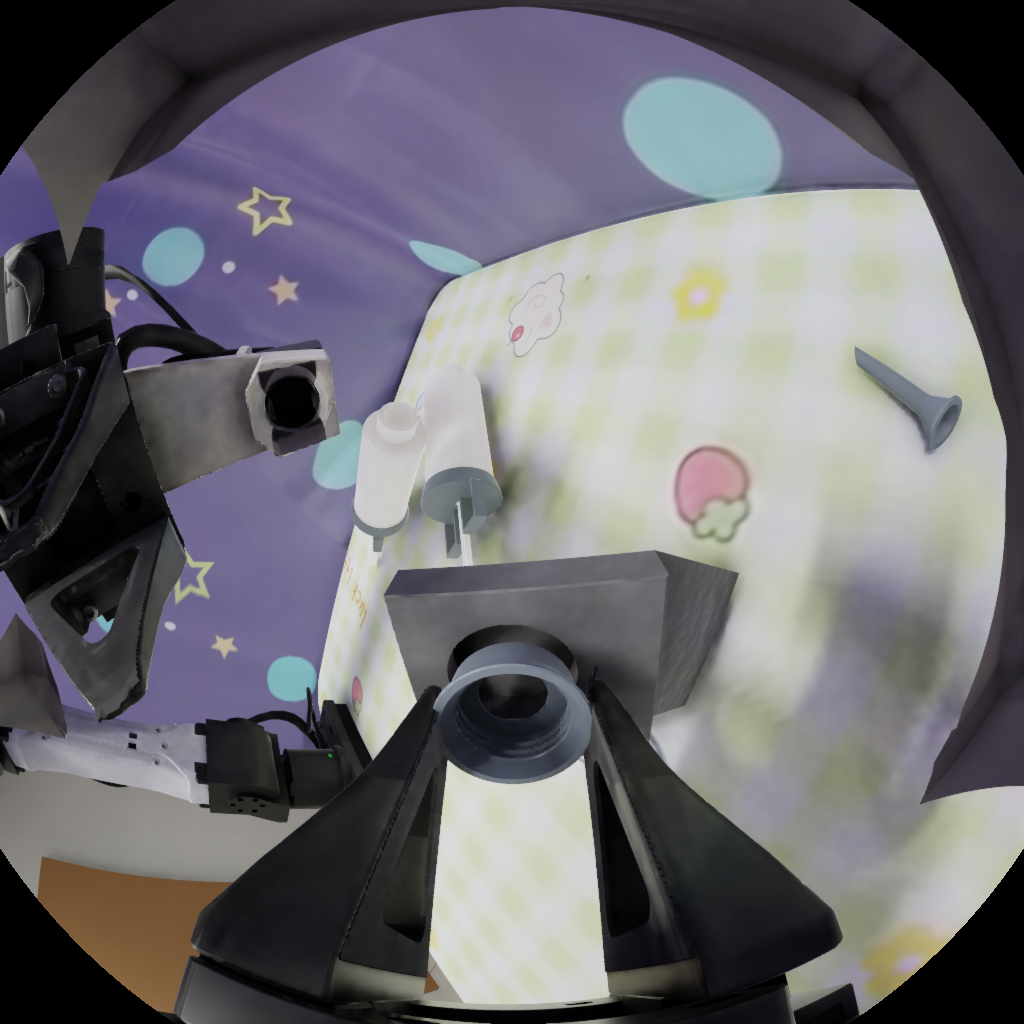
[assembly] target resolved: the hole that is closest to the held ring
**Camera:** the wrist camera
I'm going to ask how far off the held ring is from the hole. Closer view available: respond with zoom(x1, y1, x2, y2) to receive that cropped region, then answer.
zoom(310, 520, 590, 800)
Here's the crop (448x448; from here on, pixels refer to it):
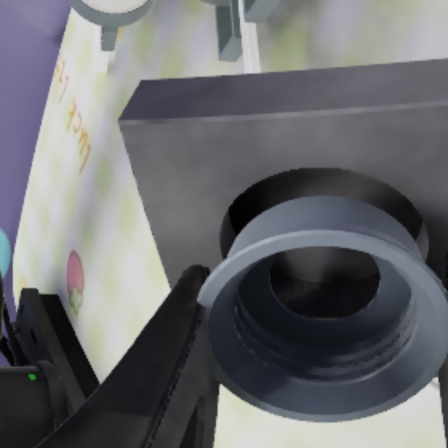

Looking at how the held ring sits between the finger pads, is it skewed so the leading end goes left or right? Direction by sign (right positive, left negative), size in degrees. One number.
0

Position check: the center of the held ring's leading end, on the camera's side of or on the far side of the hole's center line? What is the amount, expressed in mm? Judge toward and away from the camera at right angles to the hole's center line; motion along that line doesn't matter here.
0.0 mm

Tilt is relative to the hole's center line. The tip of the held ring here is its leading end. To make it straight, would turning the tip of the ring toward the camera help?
Yes

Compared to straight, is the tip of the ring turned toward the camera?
No
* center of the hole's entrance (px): (323, 250)
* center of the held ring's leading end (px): (325, 277)
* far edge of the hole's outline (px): (319, 317)
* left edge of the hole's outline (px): (219, 242)
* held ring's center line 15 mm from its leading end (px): (323, 338)
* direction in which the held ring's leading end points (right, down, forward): [0.02, -0.19, 0.98]
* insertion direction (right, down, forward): [0.04, -0.35, 0.93]
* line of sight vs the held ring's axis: 36°
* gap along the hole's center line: 6.3 mm
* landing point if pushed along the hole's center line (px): (326, 250)
